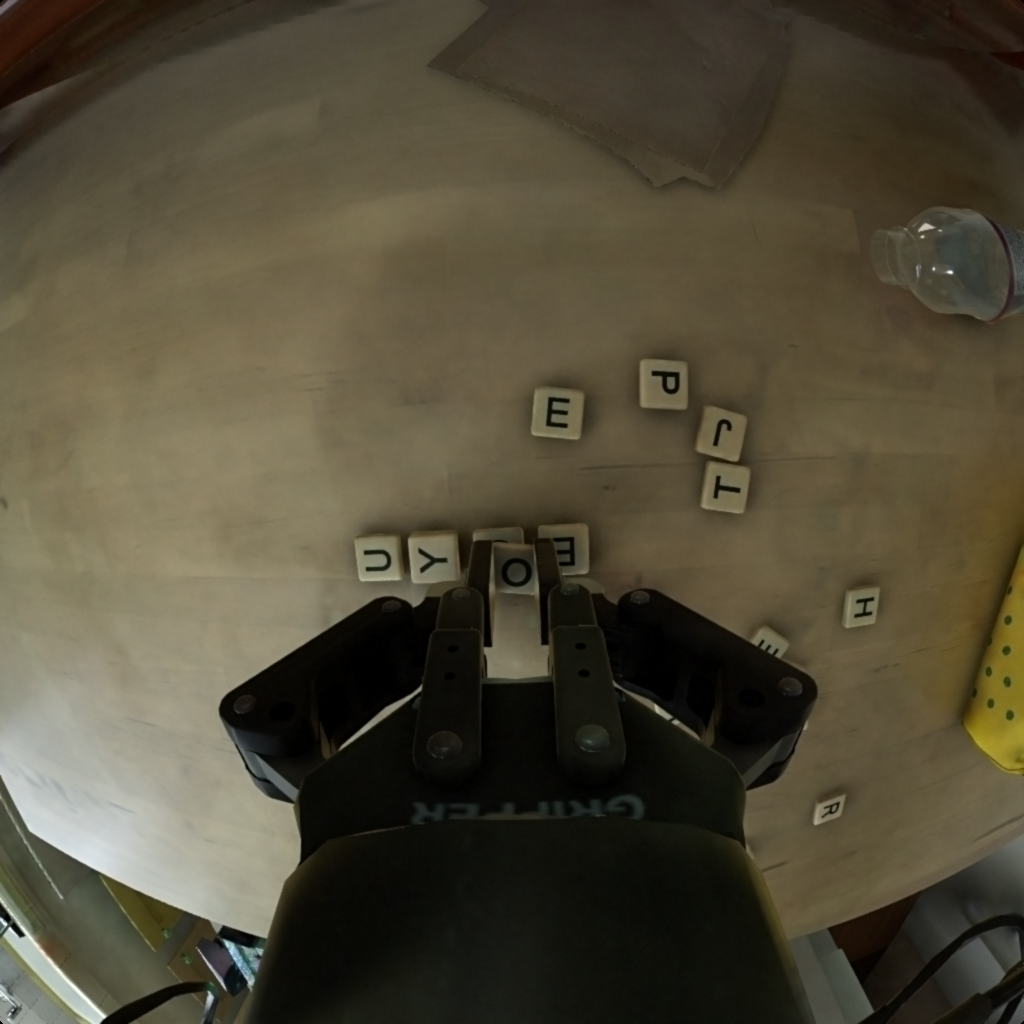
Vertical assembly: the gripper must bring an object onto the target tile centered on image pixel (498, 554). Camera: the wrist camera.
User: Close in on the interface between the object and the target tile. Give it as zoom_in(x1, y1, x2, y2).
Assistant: zoom_in(440, 480, 610, 650)
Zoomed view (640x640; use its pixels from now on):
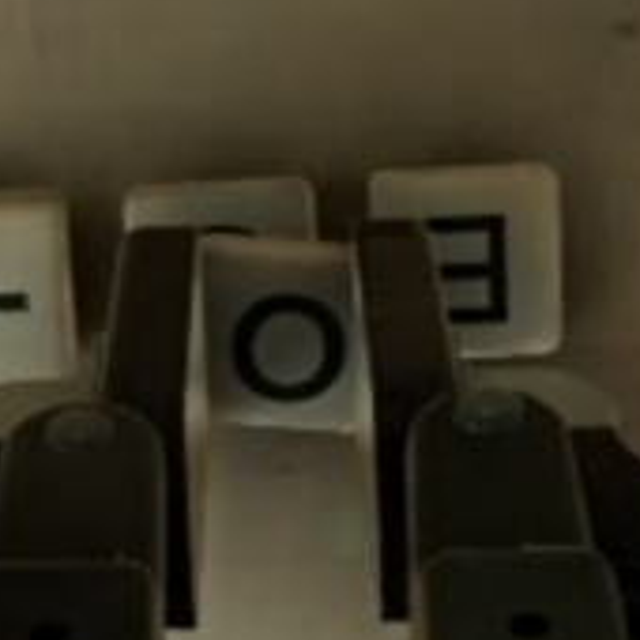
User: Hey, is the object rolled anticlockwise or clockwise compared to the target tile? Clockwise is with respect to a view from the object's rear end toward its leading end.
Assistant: clockwise
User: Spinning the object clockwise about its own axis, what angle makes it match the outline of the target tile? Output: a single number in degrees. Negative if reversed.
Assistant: -8
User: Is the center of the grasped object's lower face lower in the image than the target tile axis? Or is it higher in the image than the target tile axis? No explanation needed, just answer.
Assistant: lower
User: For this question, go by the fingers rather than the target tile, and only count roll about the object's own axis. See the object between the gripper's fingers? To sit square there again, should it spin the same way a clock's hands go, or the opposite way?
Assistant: It should spin the opposite way to a clock's hands, by 6°.
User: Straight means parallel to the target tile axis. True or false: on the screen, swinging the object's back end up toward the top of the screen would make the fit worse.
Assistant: False
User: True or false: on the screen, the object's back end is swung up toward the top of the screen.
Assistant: False
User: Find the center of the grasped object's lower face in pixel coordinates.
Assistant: (287, 325)
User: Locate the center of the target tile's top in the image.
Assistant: (220, 281)
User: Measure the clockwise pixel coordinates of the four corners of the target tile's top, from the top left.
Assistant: (119, 192), (310, 182), (321, 368), (134, 376)
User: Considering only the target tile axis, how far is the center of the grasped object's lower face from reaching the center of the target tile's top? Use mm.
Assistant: Unclear when looking along the axis: roughly 0 to 18 mm. A look from the side would settle it.
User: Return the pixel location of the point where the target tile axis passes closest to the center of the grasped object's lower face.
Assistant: (216, 293)
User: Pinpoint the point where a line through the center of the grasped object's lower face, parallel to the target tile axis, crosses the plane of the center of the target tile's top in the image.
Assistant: (289, 312)
